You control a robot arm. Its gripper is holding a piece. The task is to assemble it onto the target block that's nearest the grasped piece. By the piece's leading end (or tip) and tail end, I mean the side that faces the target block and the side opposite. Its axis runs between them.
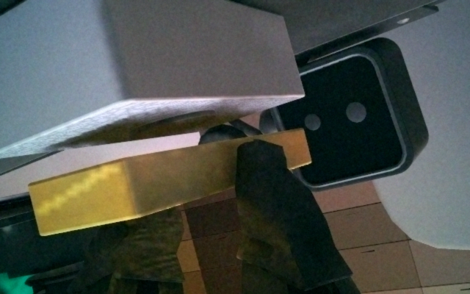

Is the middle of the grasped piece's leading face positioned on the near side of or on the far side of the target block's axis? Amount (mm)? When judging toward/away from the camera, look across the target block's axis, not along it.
10.8 mm to the far side

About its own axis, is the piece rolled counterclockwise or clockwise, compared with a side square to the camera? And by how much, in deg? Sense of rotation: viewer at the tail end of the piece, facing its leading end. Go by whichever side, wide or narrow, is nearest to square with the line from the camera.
35° counterclockwise

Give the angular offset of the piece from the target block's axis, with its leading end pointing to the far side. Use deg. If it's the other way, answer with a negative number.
-1

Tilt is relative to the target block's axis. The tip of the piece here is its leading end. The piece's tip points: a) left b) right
b

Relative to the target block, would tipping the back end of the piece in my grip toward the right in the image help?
Yes

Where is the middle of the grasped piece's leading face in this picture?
[191, 148]

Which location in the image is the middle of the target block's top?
[173, 128]

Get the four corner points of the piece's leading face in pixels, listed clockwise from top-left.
[22, 182], [123, 154], [304, 125], [228, 144]

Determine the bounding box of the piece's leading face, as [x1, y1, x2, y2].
[22, 125, 304, 182]

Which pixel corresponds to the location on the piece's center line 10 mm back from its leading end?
[201, 190]

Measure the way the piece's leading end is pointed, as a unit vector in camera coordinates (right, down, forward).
[-0.23, -0.97, 0.02]

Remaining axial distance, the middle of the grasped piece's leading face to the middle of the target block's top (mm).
4.4 mm

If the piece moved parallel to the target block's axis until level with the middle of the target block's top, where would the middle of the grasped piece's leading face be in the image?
[186, 129]
